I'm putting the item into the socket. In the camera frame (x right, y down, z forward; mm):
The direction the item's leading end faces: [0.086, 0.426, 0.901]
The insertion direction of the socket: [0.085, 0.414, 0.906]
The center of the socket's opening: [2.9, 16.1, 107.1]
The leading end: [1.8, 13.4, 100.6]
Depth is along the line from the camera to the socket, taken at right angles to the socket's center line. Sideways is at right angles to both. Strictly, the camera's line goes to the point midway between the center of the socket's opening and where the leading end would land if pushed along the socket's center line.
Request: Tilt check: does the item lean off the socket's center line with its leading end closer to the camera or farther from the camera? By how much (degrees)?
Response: closer, 1°

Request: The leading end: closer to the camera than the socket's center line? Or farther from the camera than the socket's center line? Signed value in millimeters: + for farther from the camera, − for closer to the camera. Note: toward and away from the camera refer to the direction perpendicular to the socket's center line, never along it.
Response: -0.2

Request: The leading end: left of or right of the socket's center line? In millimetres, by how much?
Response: left, 0.5 mm
